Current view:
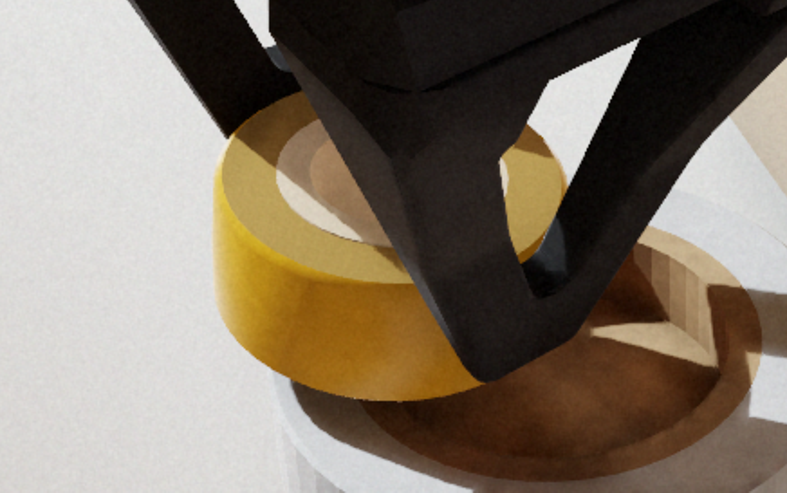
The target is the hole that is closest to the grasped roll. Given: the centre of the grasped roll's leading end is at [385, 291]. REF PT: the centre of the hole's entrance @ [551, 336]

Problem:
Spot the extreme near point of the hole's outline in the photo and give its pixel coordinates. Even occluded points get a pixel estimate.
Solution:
[566, 457]

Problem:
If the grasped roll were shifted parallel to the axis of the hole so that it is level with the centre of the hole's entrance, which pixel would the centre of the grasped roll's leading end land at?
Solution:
[388, 322]

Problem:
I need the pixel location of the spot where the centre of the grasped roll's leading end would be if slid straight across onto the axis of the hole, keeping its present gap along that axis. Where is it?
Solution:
[550, 305]

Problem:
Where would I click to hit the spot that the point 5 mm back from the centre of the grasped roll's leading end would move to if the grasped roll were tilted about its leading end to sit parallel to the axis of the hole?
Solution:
[382, 259]

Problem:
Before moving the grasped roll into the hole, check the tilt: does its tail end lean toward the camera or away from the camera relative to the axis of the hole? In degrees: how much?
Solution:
toward, 2°

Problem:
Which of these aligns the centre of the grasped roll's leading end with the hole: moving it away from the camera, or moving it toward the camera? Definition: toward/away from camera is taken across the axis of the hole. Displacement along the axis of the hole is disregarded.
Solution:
toward

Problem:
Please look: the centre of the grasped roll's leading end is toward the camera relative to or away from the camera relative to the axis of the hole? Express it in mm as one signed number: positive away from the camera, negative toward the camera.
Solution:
5.1

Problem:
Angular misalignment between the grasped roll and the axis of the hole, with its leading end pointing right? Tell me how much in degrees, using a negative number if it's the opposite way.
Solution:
-7

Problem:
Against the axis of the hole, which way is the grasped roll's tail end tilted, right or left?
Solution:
right

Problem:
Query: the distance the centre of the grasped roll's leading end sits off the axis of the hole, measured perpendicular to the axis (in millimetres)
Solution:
21.0 mm
